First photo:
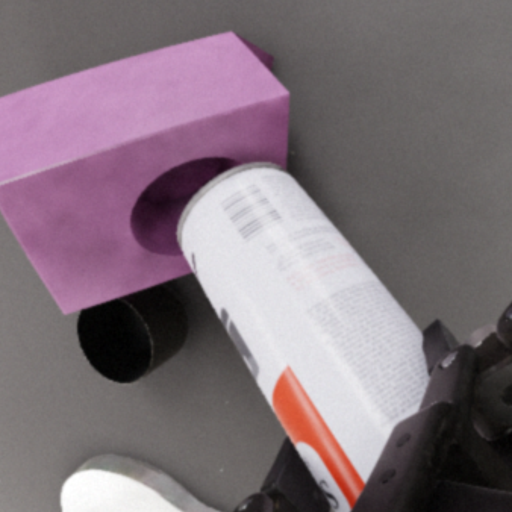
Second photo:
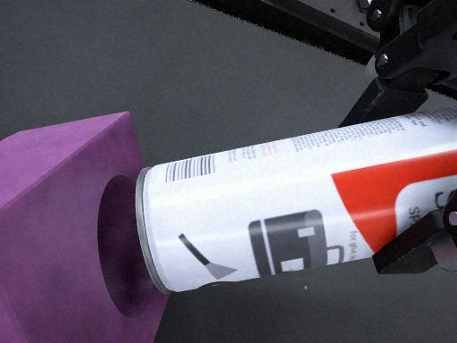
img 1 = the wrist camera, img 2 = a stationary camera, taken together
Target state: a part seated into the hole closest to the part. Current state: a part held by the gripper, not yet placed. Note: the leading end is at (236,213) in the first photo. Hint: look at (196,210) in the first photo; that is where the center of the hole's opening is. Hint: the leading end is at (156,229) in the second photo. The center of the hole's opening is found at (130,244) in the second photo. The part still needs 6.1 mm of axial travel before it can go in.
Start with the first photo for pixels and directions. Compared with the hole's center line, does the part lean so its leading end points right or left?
left
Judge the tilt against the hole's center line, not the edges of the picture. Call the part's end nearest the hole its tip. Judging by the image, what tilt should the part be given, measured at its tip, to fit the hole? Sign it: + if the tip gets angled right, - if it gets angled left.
5°
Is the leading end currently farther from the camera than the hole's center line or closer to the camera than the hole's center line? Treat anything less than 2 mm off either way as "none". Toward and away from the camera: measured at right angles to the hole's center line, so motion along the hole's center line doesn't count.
farther
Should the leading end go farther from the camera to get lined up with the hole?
no
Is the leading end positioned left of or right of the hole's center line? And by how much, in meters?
0.0137 m right
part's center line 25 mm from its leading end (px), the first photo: (267,258)
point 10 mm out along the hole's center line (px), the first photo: (205,228)
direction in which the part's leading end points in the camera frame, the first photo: [-0.42, -0.63, 0.65]
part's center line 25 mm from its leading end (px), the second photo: (215,218)
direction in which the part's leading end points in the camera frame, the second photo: [-0.98, 0.19, 0.08]
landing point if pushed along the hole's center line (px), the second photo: (142,231)
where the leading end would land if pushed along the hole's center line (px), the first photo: (230,203)
